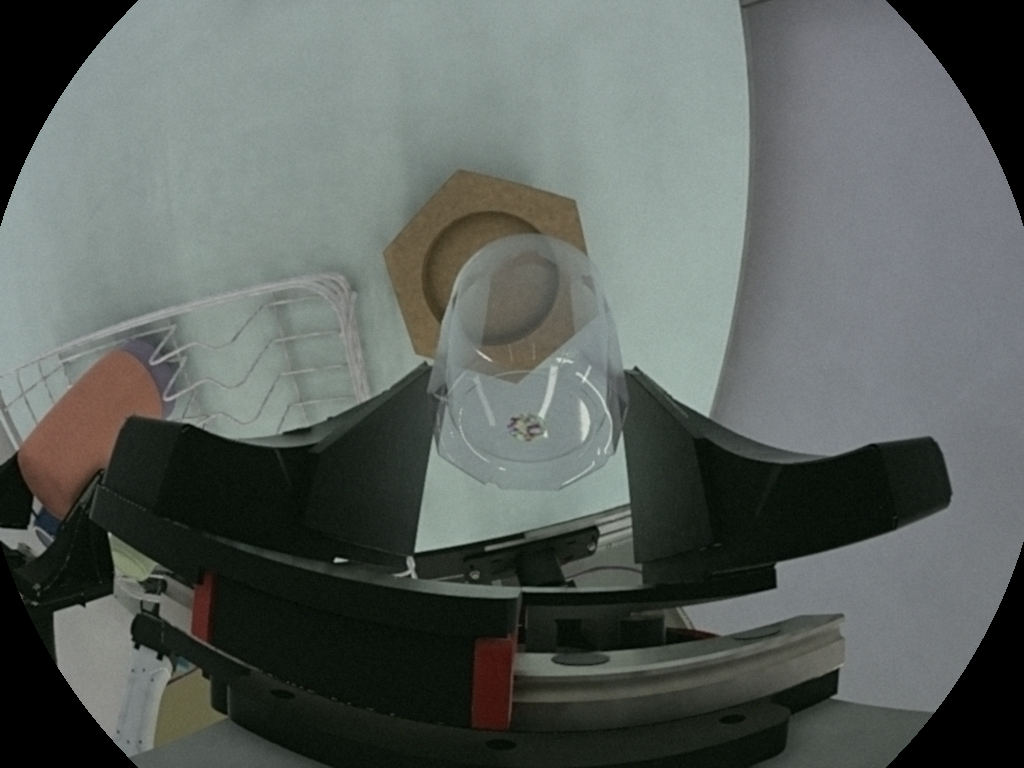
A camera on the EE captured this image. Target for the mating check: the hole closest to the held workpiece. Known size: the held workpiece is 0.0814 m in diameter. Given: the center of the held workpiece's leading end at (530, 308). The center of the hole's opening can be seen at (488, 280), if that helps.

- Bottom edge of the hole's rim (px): (489, 346)
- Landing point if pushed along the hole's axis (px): (532, 295)
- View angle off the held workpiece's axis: 26°
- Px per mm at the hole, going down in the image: 1.6
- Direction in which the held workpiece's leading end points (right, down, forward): [0.06, -0.61, 0.79]

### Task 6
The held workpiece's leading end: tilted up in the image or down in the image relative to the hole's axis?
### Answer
Up

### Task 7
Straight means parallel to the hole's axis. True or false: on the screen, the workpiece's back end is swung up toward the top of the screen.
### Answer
False
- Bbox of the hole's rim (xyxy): [421, 210, 559, 346]

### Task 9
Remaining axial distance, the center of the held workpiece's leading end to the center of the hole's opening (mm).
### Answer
Hard to tell when looking along the axis: probably 26 to 50 mm. A look from the side would help.
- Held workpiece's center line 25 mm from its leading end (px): (529, 332)

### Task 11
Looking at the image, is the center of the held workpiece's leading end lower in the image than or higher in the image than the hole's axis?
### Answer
Lower

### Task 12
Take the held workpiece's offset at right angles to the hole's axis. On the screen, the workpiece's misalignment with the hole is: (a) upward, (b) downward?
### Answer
(b) downward
